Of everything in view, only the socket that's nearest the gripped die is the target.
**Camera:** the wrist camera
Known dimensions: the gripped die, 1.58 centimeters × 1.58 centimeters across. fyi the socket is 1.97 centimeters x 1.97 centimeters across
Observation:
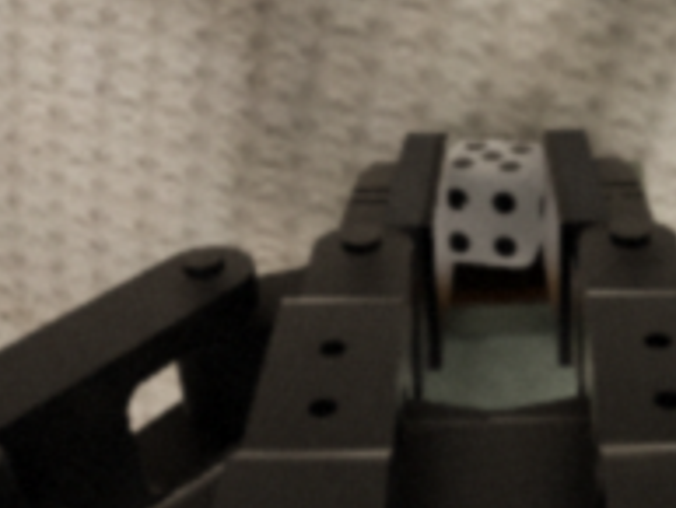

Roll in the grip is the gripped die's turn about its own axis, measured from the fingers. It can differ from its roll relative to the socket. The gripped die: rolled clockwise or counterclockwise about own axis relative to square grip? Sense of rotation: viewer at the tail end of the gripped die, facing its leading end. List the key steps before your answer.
Across its leading end, its midline runs from [449, 242] to [541, 250]
Square in the fingers, that would run from [447, 247] to [542, 245]
So it's rolled about 14° clockwise
So: clockwise
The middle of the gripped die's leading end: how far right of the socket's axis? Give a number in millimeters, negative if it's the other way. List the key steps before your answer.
Leading end at [494, 246], socket at [494, 269]
Gap along the axis ≈ 4.1 mm
Pushed straight in, it lands at [497, 268]
Its miss has a component of 3.0 px right
Scale that way ≈ 6.1 px/mm
Offset = 3.0 / 6.1 = 0.5 mm
So: 0.5
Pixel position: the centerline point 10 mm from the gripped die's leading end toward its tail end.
[493, 190]
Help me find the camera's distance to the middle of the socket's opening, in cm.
16.1 cm
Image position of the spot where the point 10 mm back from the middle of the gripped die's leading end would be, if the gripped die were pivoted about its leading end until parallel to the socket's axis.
[488, 190]
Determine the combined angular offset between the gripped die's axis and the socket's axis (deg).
4
